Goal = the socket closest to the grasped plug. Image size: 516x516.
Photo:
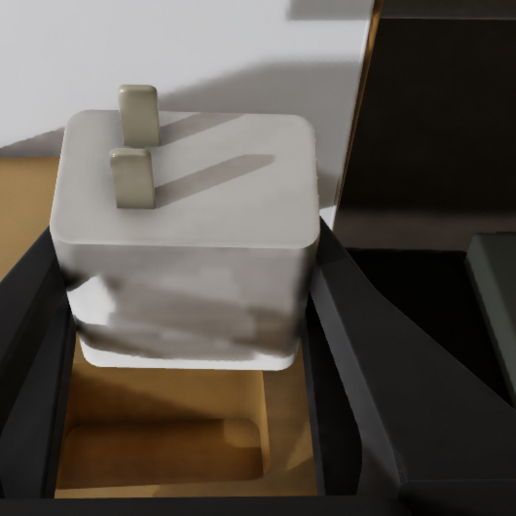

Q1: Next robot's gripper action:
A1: Swing the grasped plug's tail end 14.6 degrees away from the viewer, pivoting on its leading end. Turn it 3.6 degrees anticlockwise, as seen from its tail end. Shift the grasped plug 9 mm to the left and 11 mm toward the viewer. Then slide it straight in.
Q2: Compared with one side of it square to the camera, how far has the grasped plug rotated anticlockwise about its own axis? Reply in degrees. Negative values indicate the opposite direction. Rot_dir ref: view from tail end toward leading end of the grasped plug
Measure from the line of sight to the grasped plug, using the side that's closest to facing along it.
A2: -4.0
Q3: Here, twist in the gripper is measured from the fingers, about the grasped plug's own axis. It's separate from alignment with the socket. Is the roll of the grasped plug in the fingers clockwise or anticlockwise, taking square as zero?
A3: Clockwise
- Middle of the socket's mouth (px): x=157, y=418
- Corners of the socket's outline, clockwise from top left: x=55, y=364, x=260, y=355, x=272, y=479, x=38, y=490
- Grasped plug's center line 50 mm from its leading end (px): x=188, y=172
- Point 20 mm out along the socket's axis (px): x=152, y=360
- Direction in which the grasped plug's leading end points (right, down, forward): [-0.03, 0.61, 0.79]
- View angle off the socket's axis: 34.6 degrees
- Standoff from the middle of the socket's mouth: 22 mm
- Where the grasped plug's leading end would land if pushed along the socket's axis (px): x=194, y=373
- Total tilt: 14.6 degrees
